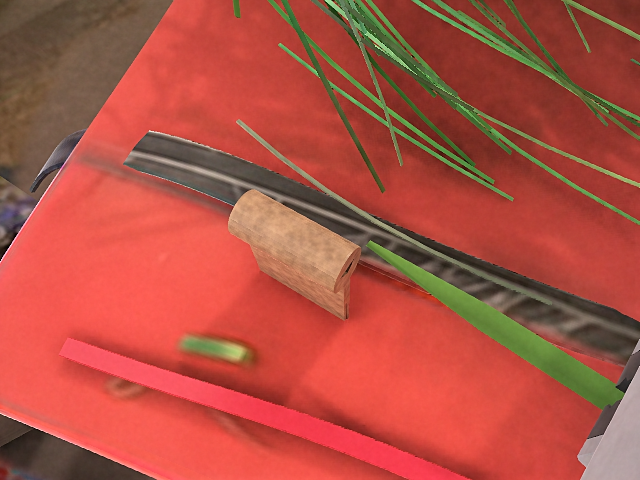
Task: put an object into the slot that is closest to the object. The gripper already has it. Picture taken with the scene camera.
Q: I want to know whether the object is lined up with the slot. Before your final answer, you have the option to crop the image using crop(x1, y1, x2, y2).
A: crop(330, 180, 460, 310)
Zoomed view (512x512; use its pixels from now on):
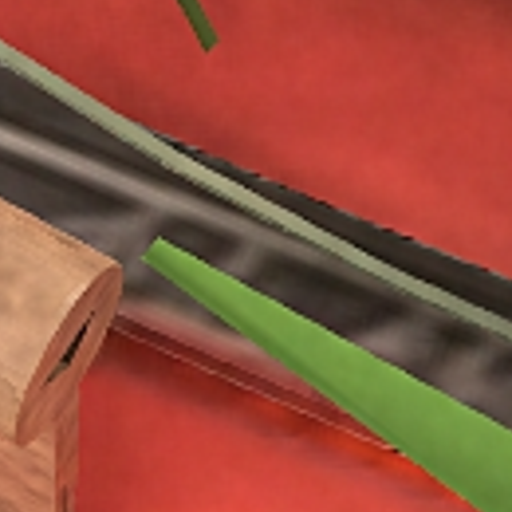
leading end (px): (149, 249)
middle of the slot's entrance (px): (69, 356)
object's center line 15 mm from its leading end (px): (325, 361)
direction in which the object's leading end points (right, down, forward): [-0.80, -0.52, 0.31]
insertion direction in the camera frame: [-0.84, -0.46, 0.29]
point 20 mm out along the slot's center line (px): (316, 495)
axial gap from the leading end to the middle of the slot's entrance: 1.0 mm
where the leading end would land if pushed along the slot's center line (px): (137, 243)
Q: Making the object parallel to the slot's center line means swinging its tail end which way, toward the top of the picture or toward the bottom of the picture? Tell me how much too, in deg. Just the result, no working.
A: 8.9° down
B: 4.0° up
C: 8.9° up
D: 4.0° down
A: B
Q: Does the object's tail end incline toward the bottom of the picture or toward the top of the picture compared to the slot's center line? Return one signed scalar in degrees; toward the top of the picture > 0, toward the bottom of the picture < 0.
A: -4.0
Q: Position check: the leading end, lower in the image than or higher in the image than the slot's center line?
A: higher
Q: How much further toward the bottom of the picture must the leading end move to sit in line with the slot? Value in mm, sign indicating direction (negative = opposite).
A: 9.5
